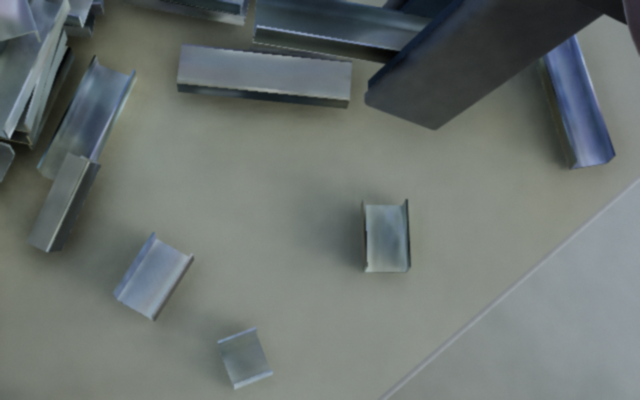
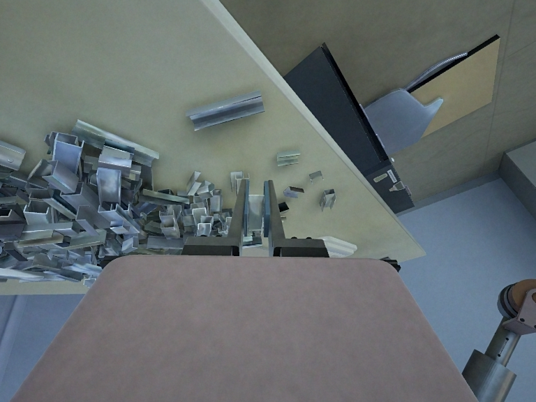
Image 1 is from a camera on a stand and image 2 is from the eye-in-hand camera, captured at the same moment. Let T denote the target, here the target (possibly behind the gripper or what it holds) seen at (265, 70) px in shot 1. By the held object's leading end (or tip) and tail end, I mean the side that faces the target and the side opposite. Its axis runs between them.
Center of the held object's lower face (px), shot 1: (355, 40)
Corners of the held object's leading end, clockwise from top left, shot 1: (255, 3), (451, 36), (453, 76), (252, 43)
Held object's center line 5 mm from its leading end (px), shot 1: (360, 27)
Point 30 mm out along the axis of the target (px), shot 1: (269, 15)
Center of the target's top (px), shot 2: (242, 193)
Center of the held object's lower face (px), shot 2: (255, 213)
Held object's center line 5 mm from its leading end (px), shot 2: (255, 218)
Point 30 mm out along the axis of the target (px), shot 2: (246, 220)
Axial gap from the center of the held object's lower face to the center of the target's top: 34.4 mm
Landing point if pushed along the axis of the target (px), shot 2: (250, 180)
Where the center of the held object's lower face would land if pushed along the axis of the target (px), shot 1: (339, 100)
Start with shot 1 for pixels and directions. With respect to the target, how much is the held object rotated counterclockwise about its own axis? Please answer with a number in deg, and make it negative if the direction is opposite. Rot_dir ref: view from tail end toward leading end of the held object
0.7
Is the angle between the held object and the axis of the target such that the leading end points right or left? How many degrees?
Left, 6.2°
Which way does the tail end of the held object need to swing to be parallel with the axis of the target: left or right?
Left
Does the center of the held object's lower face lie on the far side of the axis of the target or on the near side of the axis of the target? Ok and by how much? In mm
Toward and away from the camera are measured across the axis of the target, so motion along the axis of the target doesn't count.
Near side, 5.4 mm
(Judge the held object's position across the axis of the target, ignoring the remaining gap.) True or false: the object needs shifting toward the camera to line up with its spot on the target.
False
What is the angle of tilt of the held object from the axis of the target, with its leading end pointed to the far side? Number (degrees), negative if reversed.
-10.5
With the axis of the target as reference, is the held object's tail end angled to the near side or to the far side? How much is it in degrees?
Far side, 10.5°
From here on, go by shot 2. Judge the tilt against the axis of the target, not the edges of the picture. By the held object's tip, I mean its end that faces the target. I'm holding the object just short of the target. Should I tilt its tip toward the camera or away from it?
Toward the camera.
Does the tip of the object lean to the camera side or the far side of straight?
It leans to the far side, by 7.9°.
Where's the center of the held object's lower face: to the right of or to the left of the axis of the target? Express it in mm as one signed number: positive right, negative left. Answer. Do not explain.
9.1
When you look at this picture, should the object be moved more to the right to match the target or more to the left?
left
